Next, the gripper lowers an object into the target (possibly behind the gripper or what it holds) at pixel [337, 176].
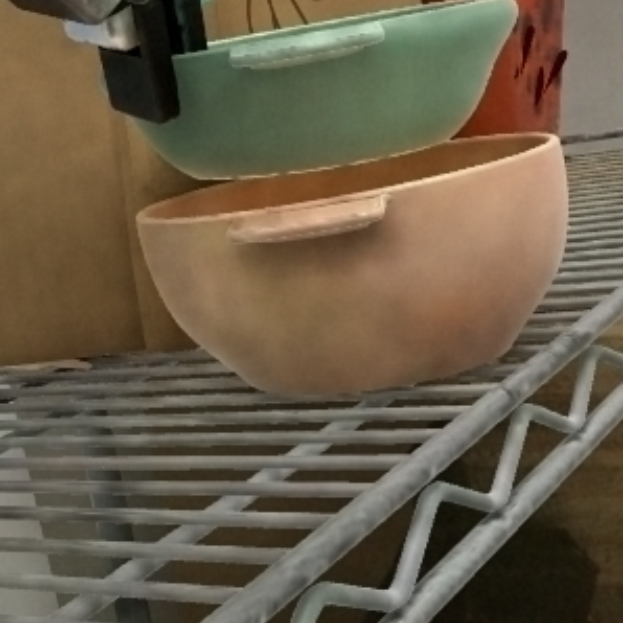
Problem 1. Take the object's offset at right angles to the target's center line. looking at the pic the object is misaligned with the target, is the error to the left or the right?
to the left

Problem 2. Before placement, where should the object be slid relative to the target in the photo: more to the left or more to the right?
It should be slid more to the right.

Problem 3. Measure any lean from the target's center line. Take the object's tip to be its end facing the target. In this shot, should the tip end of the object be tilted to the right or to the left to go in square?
It should be tilted to the right.

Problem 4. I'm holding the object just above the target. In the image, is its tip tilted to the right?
No

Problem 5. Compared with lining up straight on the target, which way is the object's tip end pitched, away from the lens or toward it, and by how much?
Away from the lens, 2°

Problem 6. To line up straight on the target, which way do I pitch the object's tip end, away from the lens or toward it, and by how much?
Toward the lens, 2°
